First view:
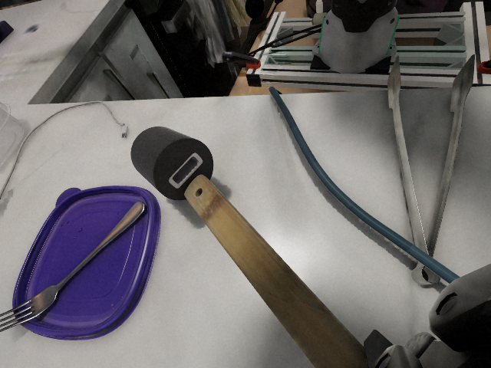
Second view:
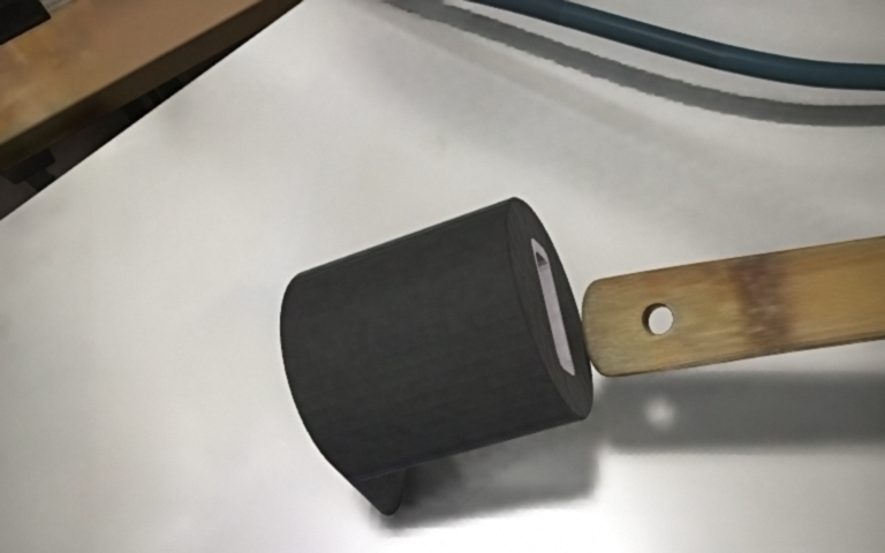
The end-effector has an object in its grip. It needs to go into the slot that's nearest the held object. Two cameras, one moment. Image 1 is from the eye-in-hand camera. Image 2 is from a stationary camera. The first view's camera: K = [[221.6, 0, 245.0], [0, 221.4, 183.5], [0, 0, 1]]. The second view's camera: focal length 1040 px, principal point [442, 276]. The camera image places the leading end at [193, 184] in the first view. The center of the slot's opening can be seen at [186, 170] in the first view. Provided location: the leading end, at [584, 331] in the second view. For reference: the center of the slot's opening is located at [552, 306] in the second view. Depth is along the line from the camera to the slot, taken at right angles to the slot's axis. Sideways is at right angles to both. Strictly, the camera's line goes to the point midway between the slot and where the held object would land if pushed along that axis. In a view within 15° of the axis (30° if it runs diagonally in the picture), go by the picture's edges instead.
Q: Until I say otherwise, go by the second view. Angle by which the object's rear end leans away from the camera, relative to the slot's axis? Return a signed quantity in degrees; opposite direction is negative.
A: -2.7

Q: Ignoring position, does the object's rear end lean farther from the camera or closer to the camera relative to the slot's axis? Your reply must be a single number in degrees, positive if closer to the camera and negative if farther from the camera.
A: 2.7

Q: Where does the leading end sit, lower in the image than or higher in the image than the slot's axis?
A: Lower

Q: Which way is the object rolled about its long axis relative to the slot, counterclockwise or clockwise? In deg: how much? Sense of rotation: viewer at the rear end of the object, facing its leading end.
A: Counterclockwise, 10.3°

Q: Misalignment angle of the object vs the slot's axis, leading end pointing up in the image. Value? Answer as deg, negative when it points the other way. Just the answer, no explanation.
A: 8.3

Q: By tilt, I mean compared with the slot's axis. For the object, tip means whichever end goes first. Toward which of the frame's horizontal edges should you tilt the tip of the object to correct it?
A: Toward the bottom edge

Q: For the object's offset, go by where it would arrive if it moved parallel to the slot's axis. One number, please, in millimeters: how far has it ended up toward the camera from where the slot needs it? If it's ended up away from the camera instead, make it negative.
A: -11 mm

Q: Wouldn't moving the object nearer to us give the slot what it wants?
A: Yes
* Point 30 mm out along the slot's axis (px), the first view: [204, 182]
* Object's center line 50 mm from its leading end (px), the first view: [219, 214]
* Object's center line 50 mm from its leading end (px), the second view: [790, 301]
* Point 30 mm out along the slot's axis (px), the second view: [672, 268]
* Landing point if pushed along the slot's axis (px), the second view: [572, 335]
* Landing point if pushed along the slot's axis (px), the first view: [191, 182]
